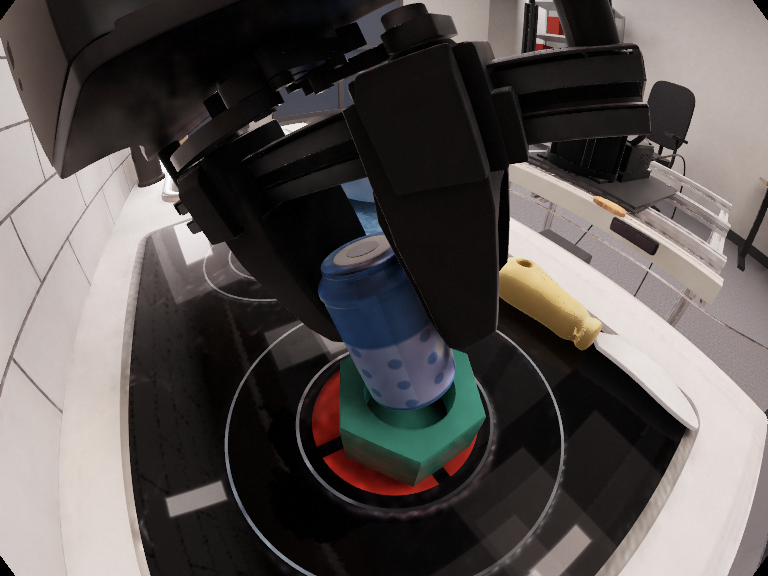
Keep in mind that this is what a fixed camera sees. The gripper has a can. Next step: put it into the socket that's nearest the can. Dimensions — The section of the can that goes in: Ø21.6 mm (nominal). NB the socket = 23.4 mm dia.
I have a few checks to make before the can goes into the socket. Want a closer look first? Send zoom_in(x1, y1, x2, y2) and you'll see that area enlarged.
zoom_in(280, 180, 600, 500)
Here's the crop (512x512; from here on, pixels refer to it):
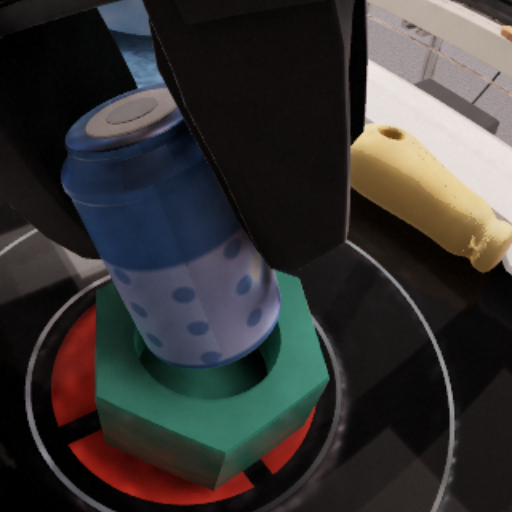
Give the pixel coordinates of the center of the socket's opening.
[207, 333]
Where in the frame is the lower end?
[212, 316]
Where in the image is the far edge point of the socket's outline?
[215, 278]
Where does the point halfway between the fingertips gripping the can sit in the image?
[210, 221]
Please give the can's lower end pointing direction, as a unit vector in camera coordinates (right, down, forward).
[0.32, 0.83, 0.45]
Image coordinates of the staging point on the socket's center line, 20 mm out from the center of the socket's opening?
[218, 249]
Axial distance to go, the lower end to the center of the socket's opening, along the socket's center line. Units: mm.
4.7 mm
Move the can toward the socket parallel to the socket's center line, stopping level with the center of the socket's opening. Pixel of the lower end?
[210, 333]
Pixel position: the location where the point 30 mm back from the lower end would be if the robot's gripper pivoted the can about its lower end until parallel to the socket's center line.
[232, 158]
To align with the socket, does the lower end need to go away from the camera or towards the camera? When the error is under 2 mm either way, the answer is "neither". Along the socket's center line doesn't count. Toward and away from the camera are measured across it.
neither
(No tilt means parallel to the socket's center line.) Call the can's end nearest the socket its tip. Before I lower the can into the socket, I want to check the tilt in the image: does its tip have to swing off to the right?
No
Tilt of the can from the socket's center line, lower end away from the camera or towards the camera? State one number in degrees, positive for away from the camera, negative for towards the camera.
-7
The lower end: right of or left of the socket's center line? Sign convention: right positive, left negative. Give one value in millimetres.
0.3
